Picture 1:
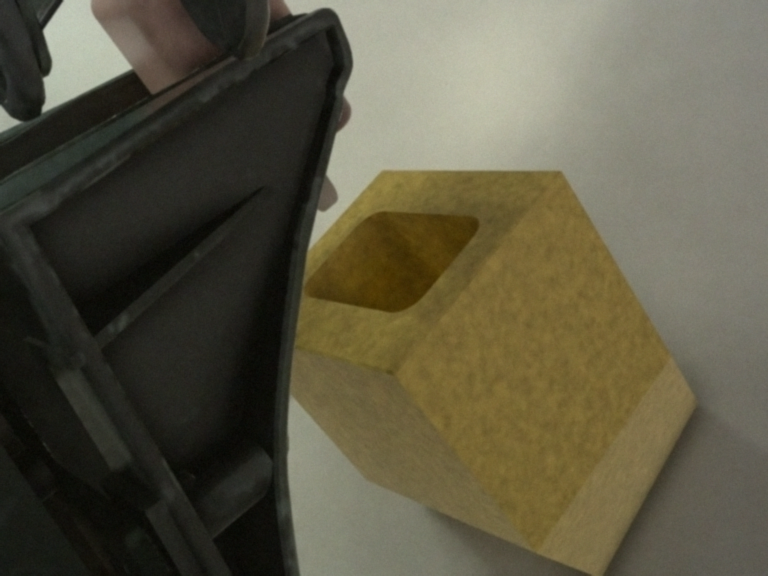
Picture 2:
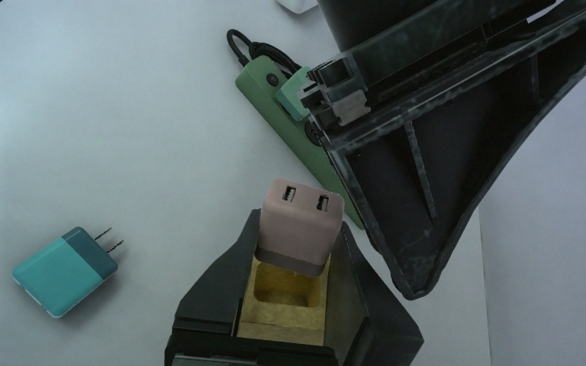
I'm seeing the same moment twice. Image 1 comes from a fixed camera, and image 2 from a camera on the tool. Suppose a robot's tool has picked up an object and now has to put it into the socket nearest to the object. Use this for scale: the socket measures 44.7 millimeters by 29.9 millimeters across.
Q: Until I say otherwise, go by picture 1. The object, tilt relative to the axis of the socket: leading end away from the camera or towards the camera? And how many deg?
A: Towards, 2°
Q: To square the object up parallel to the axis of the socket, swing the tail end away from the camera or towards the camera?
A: Towards
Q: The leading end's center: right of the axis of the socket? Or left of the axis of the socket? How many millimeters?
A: Left, 4.8 mm
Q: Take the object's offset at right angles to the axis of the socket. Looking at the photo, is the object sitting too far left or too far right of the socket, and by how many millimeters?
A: Too far left, 4.8 mm
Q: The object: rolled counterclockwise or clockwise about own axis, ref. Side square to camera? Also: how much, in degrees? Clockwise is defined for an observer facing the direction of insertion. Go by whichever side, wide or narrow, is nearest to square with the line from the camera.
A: Counterclockwise, 14°
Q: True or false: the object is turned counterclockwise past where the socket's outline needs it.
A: False
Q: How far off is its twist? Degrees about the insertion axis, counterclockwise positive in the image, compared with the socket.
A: -11
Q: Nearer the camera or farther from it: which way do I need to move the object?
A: Nearer the camera.
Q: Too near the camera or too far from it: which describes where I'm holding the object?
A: Too far from it.
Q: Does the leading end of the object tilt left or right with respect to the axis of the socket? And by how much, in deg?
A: Left, 2°
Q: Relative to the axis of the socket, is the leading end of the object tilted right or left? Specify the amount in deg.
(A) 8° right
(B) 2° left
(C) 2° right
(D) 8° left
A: B
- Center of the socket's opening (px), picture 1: [387, 257]
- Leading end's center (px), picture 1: [318, 202]
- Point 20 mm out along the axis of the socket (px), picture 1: [338, 192]
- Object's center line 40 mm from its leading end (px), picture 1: [214, 51]
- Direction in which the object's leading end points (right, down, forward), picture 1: [0.51, 0.74, 0.45]
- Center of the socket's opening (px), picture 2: [287, 284]
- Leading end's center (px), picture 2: [285, 270]
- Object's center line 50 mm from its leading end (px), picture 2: [302, 213]
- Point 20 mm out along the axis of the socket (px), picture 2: [293, 267]
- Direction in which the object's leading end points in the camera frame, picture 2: [-0.19, 0.77, 0.61]
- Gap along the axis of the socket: 19.8 mm
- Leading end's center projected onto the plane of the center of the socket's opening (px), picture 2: [280, 287]
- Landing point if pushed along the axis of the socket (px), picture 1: [366, 265]
